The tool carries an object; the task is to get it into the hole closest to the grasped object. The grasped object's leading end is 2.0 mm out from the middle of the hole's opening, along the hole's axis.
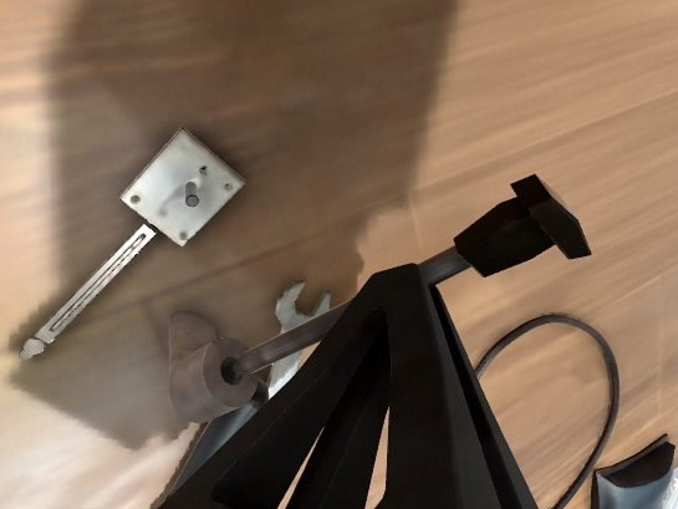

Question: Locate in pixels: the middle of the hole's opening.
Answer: (232, 370)
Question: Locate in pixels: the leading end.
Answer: (236, 368)
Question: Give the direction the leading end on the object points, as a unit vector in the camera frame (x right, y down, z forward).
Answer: [-0.80, 0.49, 0.33]
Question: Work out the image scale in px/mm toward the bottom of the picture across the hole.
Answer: 3.2
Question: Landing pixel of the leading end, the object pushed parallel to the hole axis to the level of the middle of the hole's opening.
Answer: (231, 370)
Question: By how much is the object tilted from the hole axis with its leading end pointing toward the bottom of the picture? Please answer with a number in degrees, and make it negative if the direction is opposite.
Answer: 0
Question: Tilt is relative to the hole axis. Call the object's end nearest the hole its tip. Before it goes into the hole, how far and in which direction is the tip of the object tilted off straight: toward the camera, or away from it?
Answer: 6° toward the camera
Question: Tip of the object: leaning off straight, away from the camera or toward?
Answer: Toward
